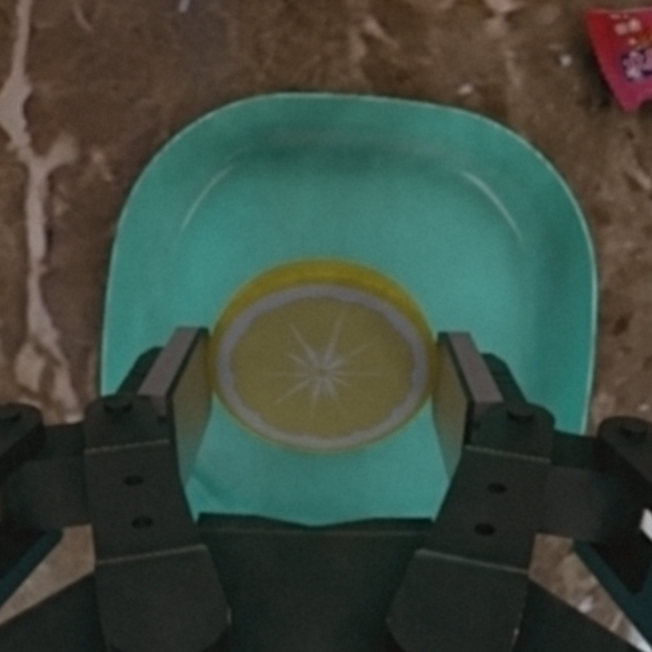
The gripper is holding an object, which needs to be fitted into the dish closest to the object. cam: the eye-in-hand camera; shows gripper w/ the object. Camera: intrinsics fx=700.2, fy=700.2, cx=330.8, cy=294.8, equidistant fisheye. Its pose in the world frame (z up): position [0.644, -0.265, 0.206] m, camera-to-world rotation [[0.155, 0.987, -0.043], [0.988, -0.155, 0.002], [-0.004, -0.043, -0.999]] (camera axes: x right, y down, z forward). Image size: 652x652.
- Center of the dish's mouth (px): (350,343)
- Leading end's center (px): (322,350)
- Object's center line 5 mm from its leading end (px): (322,363)
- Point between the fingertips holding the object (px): (322,375)
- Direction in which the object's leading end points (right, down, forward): [0.01, -0.55, 0.83]
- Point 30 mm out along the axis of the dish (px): (353,347)
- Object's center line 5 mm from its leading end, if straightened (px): (322,350)
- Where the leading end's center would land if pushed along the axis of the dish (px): (324,347)
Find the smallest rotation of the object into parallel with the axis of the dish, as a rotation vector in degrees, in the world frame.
[-6, -36, 0]
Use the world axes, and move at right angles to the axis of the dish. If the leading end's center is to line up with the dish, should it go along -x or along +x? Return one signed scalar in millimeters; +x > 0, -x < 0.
0.1
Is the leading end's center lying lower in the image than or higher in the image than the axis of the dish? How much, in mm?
Lower, 0.9 mm
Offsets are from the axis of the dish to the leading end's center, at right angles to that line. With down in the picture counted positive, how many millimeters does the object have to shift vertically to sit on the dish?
-0.9 mm
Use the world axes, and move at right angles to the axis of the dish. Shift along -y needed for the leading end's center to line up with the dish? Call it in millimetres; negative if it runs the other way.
-6.9
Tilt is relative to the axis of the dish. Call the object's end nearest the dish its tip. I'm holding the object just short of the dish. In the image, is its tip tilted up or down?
Up
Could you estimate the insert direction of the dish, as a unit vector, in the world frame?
[0.00, 0.00, -1.00]
